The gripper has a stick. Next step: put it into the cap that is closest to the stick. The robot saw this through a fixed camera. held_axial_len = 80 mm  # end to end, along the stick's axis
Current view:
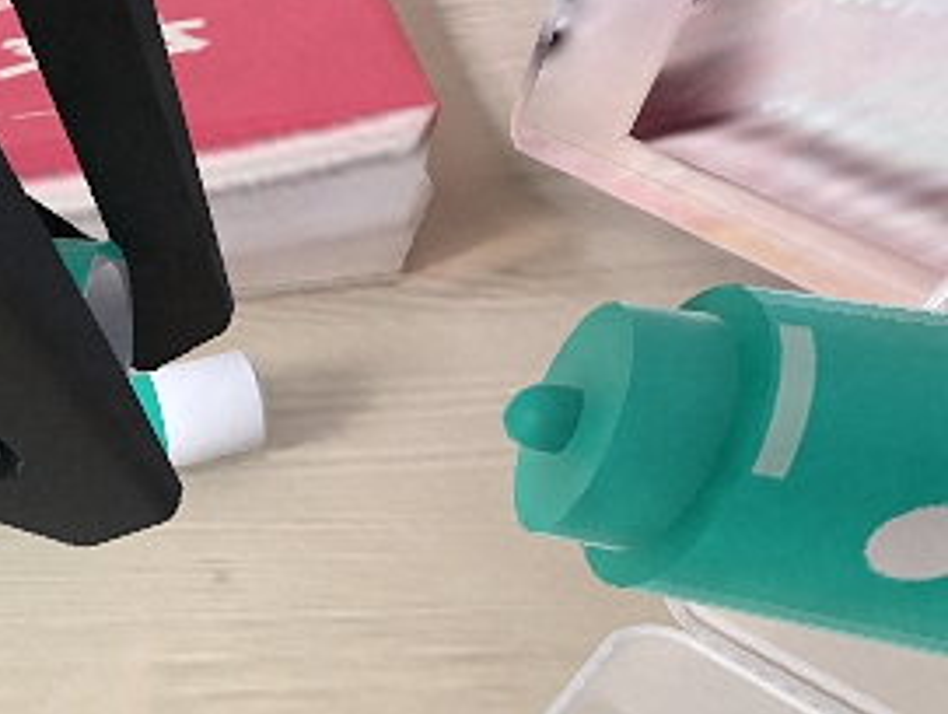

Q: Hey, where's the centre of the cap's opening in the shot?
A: (102,370)
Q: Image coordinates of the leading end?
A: (504,411)
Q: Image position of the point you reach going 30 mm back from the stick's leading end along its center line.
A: (924,481)
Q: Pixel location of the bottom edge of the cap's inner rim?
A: (92,470)
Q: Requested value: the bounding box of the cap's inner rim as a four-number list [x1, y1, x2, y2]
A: [69, 265, 128, 468]
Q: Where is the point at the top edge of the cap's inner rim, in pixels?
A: (113,264)
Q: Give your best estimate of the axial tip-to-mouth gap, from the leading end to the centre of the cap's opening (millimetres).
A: 37.4 mm
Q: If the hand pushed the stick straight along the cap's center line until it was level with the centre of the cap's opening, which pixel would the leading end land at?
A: (95,373)
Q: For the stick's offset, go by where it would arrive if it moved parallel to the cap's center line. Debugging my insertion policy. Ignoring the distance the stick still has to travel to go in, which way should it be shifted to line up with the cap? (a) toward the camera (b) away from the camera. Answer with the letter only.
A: b
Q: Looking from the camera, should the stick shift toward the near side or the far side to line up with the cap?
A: Far side
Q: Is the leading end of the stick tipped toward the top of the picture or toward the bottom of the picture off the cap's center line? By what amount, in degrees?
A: Up, 4°
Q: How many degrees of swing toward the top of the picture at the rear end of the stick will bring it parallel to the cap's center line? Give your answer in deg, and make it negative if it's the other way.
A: 4
